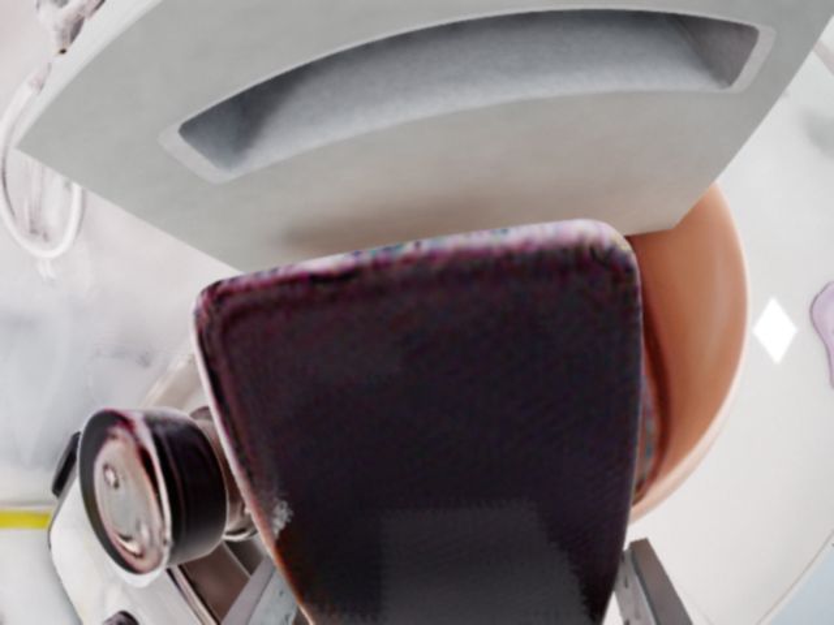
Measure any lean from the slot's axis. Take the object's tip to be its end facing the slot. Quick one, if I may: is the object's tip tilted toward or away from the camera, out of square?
Toward

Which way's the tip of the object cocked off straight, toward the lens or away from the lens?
Toward

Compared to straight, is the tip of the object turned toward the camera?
Yes

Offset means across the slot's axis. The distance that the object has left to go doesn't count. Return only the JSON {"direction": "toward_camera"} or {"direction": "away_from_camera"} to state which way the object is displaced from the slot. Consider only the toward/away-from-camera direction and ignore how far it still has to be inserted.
{"direction": "away_from_camera"}

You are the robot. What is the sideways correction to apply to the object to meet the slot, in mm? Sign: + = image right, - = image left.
+18.4 mm
